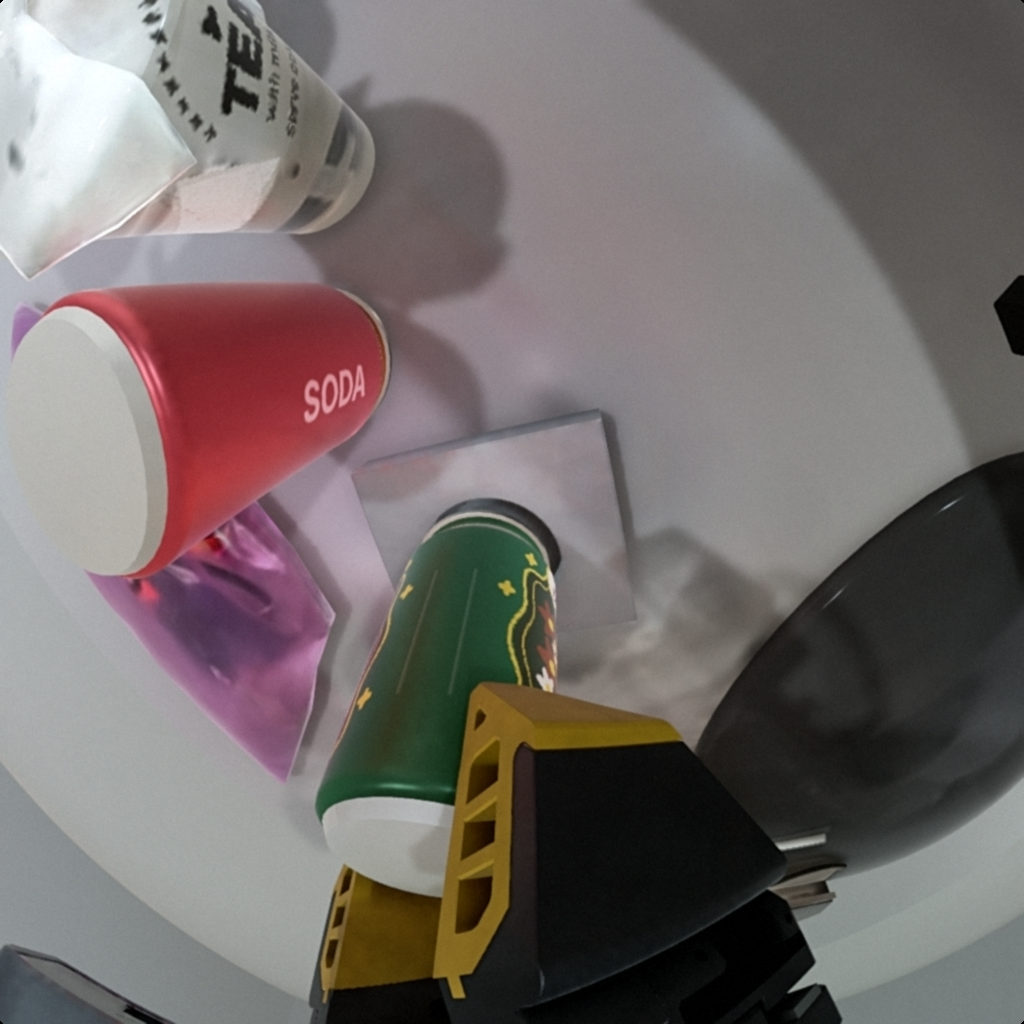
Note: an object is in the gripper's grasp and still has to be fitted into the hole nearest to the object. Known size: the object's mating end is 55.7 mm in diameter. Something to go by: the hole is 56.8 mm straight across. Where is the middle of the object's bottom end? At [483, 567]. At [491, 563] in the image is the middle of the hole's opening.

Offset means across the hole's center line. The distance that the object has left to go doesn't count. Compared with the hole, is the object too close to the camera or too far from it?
Too far
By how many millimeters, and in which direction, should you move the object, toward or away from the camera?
0.9 mm toward the camera
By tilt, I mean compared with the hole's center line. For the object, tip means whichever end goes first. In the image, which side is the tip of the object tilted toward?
Left
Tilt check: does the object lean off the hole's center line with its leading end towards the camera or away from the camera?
Towards
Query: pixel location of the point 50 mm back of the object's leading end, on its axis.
[466, 654]
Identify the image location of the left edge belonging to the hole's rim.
[424, 540]
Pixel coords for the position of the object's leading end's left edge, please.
[419, 549]
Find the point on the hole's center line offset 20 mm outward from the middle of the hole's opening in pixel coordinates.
[482, 589]
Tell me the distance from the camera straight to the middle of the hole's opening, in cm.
20.2 cm
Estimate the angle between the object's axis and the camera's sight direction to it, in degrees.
34°
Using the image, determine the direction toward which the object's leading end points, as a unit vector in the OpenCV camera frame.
[0.06, -0.46, 0.89]
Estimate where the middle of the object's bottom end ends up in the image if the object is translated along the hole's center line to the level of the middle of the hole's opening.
[485, 563]
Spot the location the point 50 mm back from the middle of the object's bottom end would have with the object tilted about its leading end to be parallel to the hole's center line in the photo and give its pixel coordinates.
[456, 645]
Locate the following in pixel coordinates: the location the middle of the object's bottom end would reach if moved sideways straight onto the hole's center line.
[489, 567]
